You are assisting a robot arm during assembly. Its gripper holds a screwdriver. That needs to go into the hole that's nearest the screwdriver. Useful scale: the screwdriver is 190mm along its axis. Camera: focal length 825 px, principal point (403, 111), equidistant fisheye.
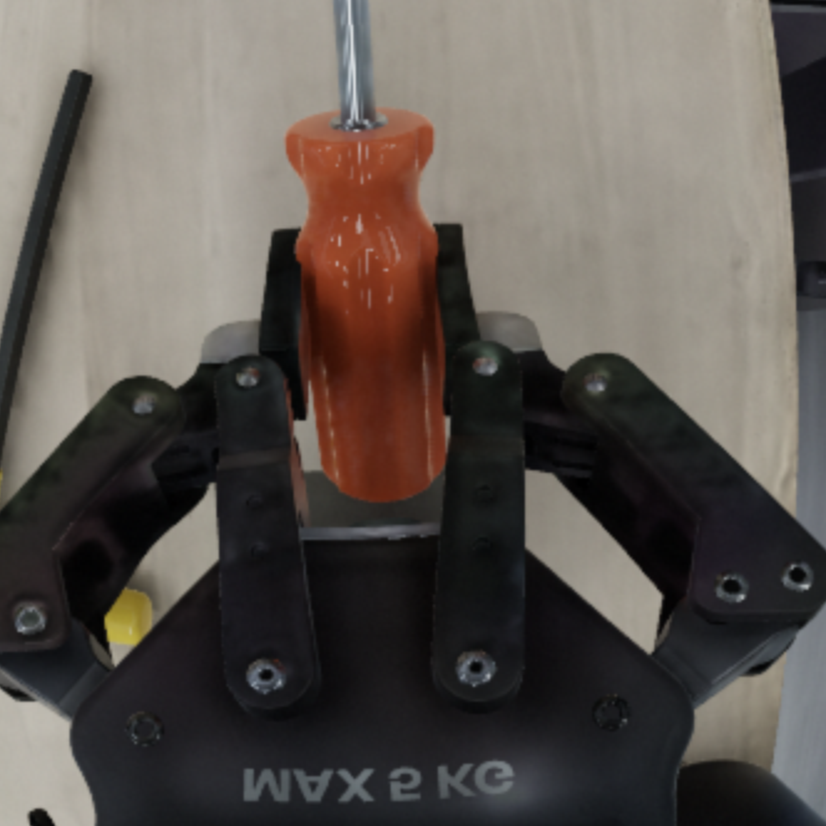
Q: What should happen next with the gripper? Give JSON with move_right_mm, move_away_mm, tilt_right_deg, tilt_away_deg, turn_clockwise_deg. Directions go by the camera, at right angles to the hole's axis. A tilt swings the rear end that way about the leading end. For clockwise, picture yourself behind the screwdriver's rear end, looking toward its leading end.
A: {"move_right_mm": -2.0, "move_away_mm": -20.0, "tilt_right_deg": -1, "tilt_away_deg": 0, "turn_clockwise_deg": 0}
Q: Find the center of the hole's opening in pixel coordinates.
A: (386, 560)
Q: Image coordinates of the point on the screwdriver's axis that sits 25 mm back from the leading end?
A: (377, 385)
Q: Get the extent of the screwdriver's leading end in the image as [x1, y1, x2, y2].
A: [329, 438, 440, 506]
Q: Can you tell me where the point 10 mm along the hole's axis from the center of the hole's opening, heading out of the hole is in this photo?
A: (382, 529)
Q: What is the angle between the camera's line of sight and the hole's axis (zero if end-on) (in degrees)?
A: 45°
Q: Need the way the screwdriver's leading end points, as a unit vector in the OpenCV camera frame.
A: [0.05, 0.97, 0.24]
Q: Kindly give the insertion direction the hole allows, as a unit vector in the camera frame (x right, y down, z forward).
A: [0.07, 0.97, 0.25]
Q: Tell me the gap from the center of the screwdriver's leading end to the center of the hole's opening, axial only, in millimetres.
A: 10.8 mm
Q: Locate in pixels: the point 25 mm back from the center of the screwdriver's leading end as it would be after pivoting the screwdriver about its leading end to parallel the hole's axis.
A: (375, 385)
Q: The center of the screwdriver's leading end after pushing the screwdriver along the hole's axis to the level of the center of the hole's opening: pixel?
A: (388, 503)
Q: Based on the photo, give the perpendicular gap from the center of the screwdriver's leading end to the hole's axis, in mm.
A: 20.1 mm
